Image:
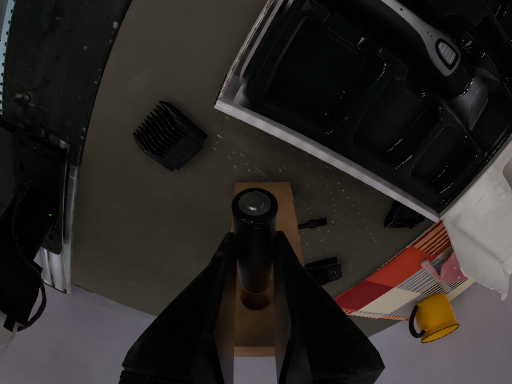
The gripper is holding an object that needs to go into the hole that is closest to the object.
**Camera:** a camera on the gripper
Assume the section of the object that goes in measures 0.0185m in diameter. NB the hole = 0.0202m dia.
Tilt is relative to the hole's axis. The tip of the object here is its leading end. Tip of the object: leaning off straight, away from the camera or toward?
Away
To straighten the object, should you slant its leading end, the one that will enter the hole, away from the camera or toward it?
toward
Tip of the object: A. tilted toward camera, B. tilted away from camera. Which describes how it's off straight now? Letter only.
B
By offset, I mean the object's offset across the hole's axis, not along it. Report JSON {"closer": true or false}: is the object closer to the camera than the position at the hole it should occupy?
{"closer": false}
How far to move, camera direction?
2 mm toward the camera.
